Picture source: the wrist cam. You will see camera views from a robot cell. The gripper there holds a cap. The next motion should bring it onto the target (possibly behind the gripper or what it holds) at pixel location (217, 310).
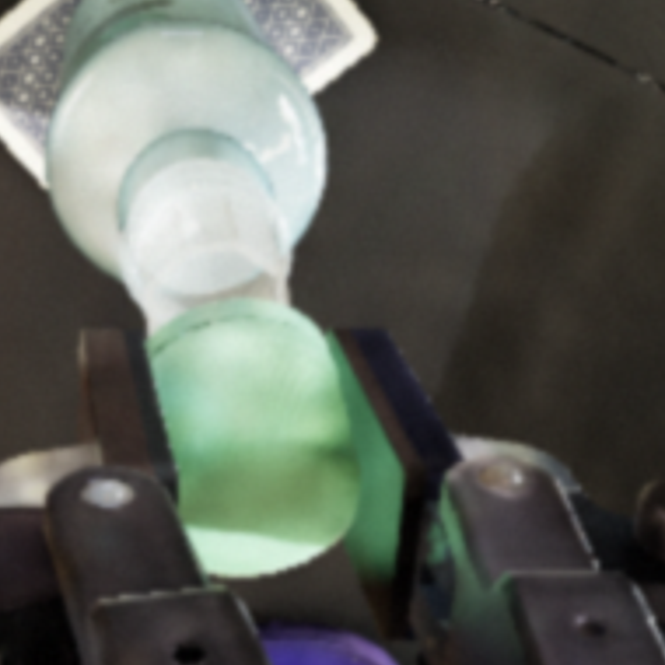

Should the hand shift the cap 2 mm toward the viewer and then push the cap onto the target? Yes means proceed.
No. Tilt the cap's back end 19 degrees toward the viewer, pivoting on its leading end. Then make that move, and slide it straight on.

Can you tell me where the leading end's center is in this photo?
(230, 373)

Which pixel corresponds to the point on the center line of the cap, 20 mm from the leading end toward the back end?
(253, 495)

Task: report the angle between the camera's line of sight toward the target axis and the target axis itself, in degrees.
24 degrees

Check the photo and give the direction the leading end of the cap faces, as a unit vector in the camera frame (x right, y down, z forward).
[-0.03, -0.68, 0.73]

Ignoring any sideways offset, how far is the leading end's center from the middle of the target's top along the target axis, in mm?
15 mm

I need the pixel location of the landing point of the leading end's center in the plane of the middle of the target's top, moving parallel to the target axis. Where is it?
(220, 323)
